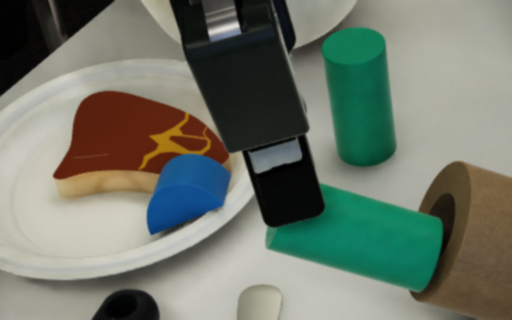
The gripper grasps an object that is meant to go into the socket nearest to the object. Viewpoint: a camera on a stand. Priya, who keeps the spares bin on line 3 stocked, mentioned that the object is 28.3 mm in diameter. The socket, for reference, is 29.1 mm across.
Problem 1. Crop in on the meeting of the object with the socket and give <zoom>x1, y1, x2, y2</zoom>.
<zoom>280, 110, 490, 320</zoom>
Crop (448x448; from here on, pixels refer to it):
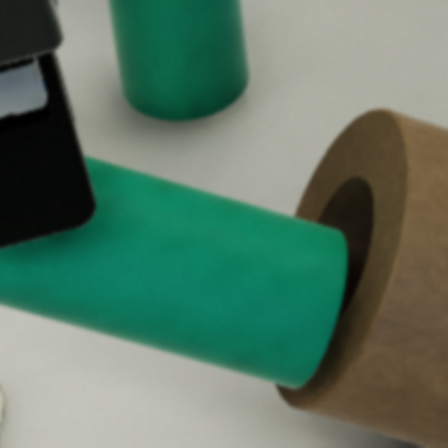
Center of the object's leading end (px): [317, 309]
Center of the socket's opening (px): [335, 256]
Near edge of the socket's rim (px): [365, 265]
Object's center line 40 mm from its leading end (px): [96, 245]
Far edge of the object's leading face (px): [297, 302]
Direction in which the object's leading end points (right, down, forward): [0.95, 0.28, 0.12]
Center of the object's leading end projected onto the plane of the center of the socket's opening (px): [333, 314]
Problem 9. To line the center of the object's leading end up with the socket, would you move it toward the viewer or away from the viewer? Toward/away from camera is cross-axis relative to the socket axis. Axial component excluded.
Away
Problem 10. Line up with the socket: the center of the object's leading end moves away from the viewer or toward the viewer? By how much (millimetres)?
Away, 7 mm
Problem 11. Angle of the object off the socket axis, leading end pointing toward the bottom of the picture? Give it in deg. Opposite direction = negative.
-0.8
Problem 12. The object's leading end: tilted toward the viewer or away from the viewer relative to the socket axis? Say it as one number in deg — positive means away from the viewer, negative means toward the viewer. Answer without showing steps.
-5.3
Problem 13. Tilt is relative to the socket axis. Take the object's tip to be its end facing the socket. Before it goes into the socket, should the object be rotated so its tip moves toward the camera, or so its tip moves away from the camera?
It should be rotated so its tip moves away from the camera.
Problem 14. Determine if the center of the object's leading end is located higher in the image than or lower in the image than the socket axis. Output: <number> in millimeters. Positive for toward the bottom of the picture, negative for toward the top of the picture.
10
